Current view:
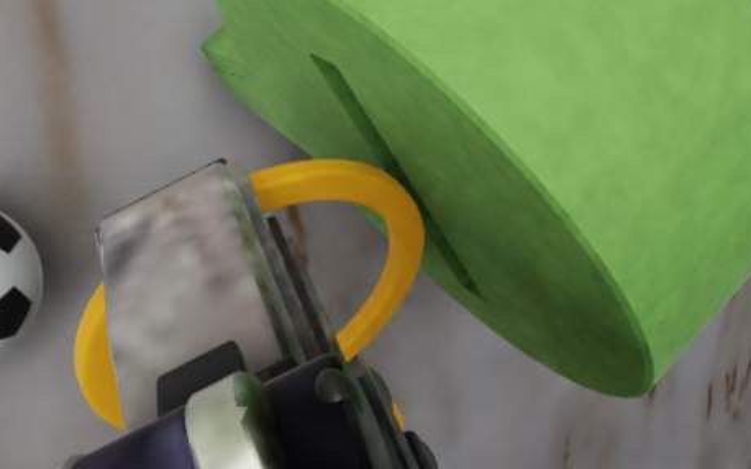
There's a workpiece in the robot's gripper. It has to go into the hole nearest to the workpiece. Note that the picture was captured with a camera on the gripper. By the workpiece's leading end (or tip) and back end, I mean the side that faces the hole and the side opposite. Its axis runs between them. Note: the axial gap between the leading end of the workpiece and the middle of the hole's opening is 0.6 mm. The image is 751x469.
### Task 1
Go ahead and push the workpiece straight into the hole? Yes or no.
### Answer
No. Swing the workpiece's back end 10.4 deg toward the bottom of the picture and 4.1 deg to the near side, pivoting on its leading end. Turn it 15.2 deg counterclockwise, as seen from its back end. Move the workpiece 2.4 mm toward the top of the picture. Then guide it straight in.
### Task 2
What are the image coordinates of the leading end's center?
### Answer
[416, 207]
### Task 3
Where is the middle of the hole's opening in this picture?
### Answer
[409, 194]
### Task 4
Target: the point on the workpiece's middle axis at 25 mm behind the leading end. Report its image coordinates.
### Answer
[294, 289]
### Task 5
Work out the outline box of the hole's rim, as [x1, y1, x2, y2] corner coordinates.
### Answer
[307, 51, 488, 304]
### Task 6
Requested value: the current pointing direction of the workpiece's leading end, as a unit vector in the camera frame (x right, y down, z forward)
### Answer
[0.83, -0.56, 0.10]
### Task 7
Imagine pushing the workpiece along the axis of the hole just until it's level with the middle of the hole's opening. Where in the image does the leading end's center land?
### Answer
[418, 204]
